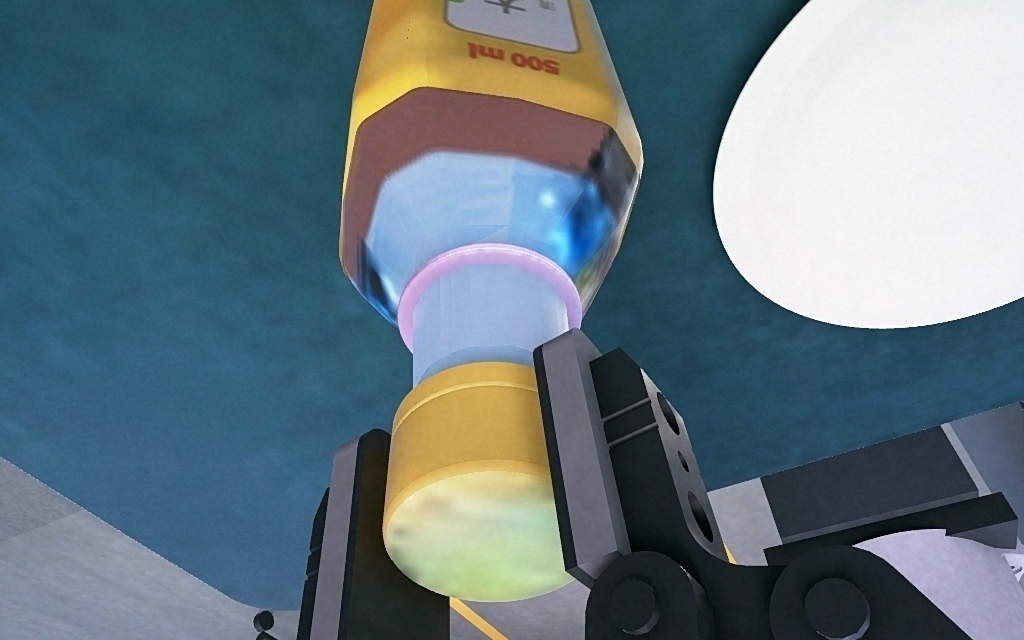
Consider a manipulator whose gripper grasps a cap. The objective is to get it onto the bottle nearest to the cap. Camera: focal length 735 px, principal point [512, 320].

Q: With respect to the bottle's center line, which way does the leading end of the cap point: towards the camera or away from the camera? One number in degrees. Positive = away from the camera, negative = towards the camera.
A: +5
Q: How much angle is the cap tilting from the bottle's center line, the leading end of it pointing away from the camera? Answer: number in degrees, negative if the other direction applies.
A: +5
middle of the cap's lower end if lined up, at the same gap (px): [494, 425]
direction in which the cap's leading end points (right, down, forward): [-0.02, -0.62, 0.79]
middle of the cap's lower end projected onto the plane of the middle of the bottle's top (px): [491, 410]
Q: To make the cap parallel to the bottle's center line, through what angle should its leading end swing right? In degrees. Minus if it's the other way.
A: -1
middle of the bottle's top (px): [493, 402]
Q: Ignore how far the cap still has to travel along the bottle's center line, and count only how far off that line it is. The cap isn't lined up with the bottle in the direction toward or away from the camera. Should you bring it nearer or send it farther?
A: Nearer
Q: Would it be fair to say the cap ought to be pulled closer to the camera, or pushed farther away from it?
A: pulled
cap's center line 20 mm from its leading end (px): [492, 539]
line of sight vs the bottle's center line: 49°
